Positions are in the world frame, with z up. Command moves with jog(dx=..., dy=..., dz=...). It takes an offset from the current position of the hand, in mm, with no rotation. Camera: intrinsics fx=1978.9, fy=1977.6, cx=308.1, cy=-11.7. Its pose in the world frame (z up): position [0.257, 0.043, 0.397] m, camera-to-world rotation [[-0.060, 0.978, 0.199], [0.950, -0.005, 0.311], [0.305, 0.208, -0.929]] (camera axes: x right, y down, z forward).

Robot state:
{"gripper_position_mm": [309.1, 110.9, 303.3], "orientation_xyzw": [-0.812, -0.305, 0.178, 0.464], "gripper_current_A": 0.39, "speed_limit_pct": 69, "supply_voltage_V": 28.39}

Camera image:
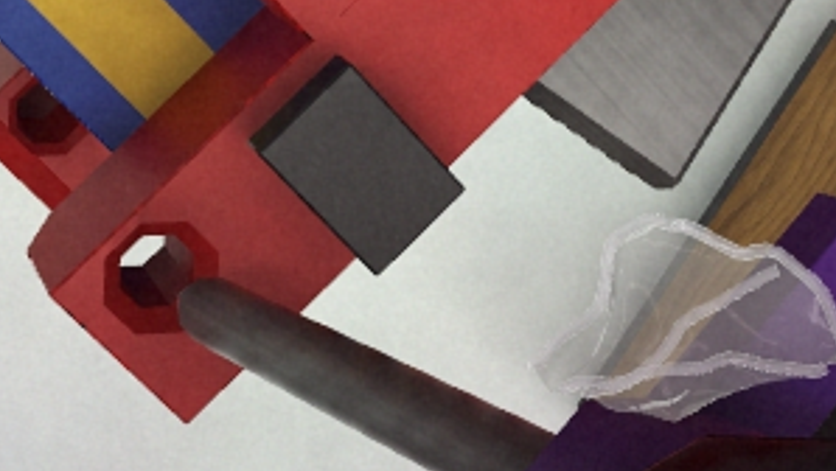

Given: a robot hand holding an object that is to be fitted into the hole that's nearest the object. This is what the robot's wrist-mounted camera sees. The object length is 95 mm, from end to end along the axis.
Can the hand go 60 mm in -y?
jog(dx=0.0, dy=-60.0, dz=0.0)
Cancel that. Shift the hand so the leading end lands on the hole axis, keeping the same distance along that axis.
jog(dx=-1.5, dy=-2.2, dz=0.0)
